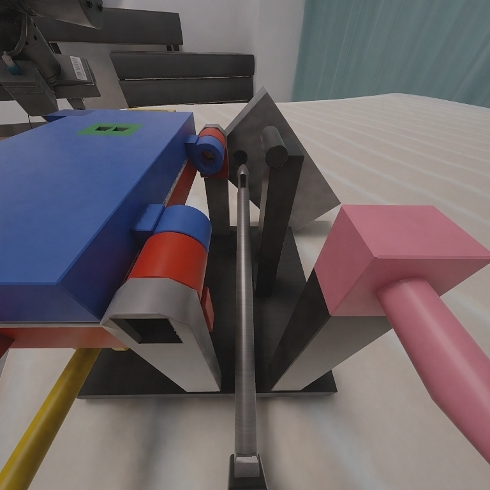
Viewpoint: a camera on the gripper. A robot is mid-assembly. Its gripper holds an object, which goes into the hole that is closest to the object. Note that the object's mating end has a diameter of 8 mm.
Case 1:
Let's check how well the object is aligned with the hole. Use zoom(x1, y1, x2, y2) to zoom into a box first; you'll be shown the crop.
zoom(170, 110, 270, 210)
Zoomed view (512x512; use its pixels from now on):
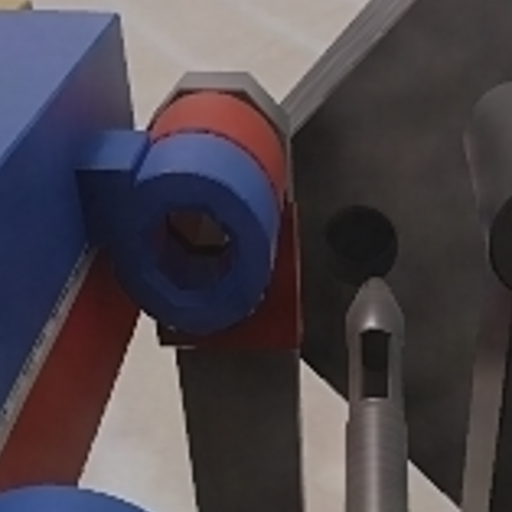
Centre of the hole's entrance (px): (359, 246)
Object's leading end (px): (374, 287)
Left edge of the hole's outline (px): (319, 246)
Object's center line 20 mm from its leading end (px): (375, 386)
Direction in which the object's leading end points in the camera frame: [-0.01, -0.87, 0.49]
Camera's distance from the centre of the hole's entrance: 16.7 cm
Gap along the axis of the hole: 16.4 mm
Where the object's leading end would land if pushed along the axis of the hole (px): (374, 243)
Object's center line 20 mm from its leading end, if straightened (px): (375, 352)
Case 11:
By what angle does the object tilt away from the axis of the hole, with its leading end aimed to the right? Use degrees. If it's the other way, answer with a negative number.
0
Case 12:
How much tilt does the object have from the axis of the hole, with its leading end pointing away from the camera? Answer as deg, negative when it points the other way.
-15
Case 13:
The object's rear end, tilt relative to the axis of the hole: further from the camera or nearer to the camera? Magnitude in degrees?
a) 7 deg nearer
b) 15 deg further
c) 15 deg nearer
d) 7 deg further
b
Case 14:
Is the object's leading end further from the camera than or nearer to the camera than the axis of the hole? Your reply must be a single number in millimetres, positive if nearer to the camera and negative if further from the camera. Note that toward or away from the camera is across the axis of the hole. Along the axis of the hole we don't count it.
0.5
